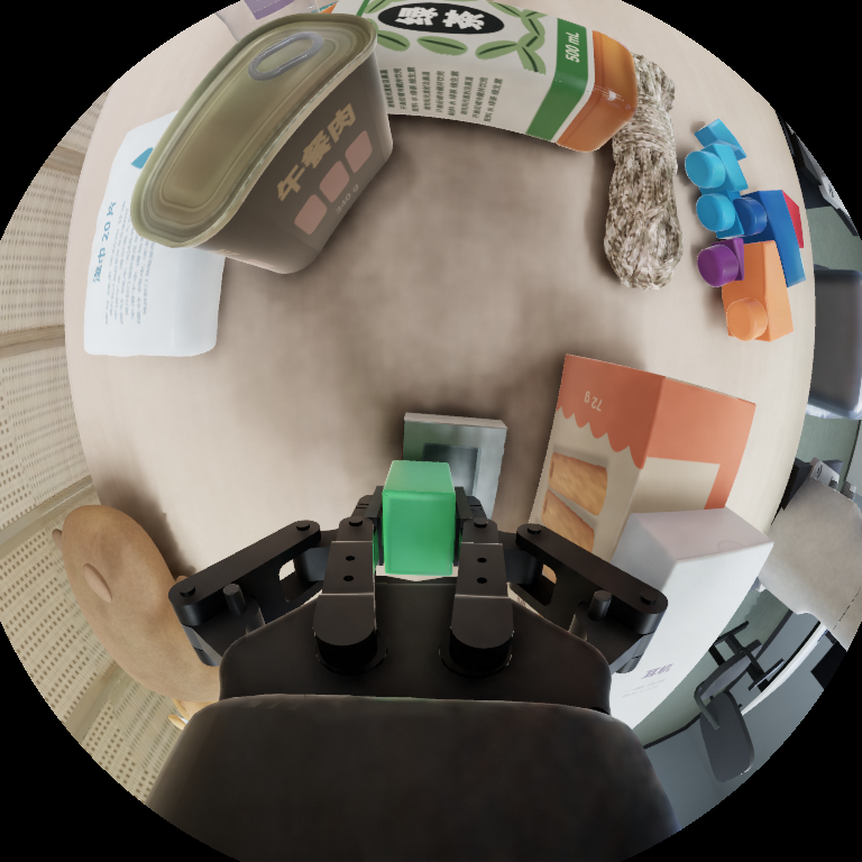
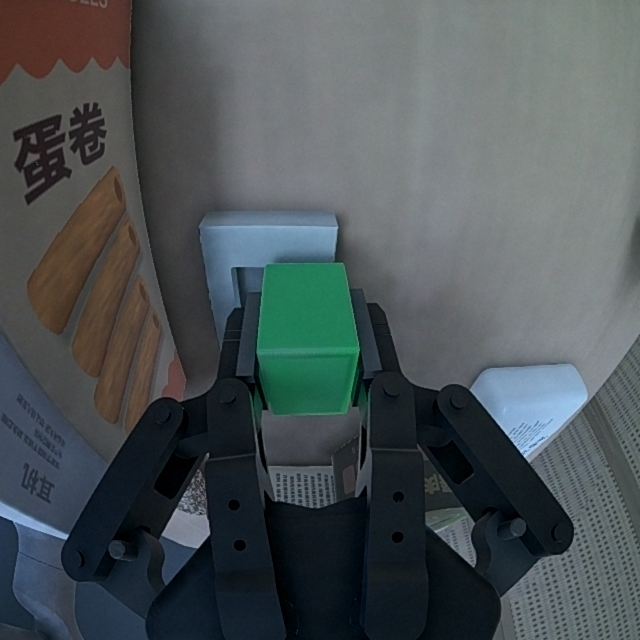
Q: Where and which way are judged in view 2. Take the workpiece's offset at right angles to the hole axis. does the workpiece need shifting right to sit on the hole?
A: no

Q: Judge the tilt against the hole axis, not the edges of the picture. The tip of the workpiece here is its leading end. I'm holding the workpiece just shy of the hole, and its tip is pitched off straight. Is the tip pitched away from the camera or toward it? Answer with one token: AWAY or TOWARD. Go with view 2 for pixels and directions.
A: TOWARD

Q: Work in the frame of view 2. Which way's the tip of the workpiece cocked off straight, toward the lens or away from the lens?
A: Toward

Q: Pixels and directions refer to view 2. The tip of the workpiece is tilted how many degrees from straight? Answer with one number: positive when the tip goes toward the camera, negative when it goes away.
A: +6°

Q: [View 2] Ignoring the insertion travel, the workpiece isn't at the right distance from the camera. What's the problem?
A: It's too close to the camera.

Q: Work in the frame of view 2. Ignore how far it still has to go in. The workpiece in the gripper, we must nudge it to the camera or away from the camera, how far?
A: Away from the camera, 7.5 mm.

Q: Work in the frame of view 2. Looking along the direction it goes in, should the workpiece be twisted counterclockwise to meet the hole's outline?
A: No.

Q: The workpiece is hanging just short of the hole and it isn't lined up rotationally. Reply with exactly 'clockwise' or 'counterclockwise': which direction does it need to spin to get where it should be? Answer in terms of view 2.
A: clockwise

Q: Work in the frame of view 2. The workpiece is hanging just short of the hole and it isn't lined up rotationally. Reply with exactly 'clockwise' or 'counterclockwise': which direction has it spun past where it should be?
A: counterclockwise
